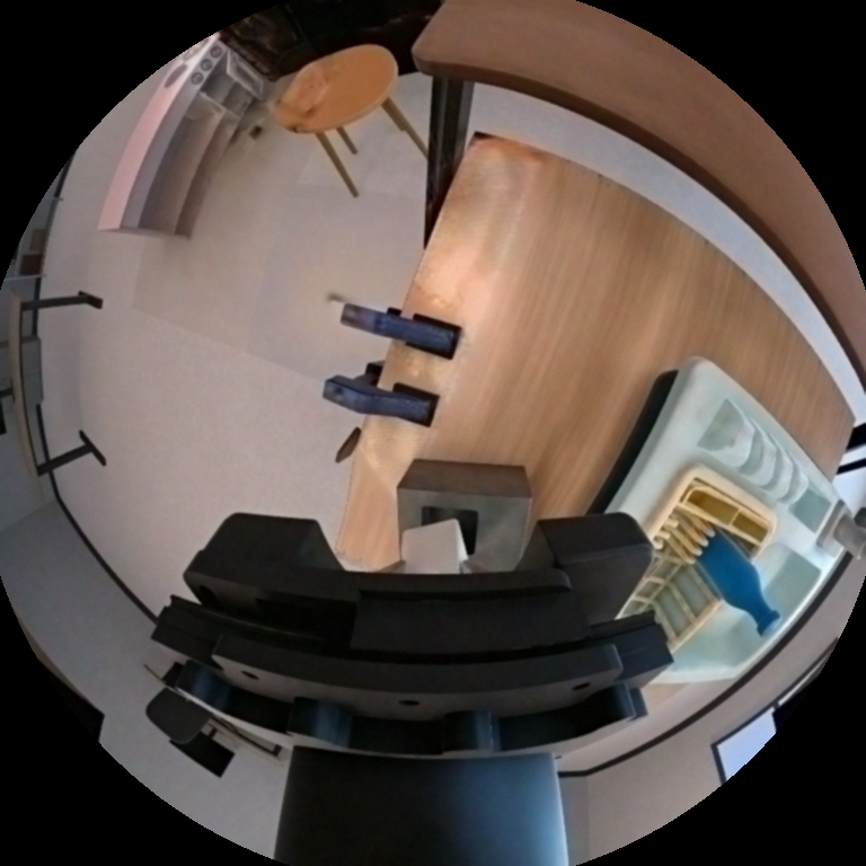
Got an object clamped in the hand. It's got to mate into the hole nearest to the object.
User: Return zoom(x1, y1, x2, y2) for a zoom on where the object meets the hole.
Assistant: zoom(370, 480, 490, 600)
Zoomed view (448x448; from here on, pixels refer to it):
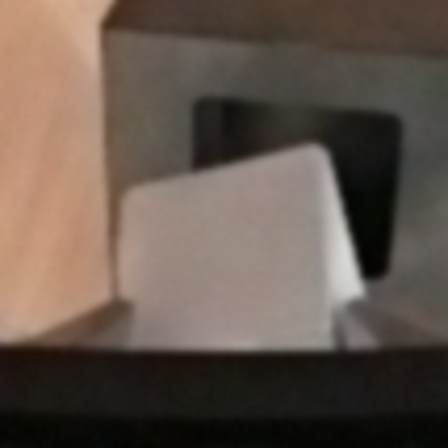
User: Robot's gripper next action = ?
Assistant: Tilt the object's rear end 7° left and 14° to the far side, pivoting on its leading end. Turn it 17° clockwise, as seen from its rear end. Move the object 5 mm right and 4 mm to the near side. Then push it straight in.
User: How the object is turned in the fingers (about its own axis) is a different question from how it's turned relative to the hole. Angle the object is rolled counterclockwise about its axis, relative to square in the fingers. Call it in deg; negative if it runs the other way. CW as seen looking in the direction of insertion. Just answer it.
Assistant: 14
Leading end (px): (247, 257)
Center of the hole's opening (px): (294, 192)
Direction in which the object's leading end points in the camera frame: [0.00, -0.08, 1.00]
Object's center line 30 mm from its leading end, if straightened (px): (216, 375)
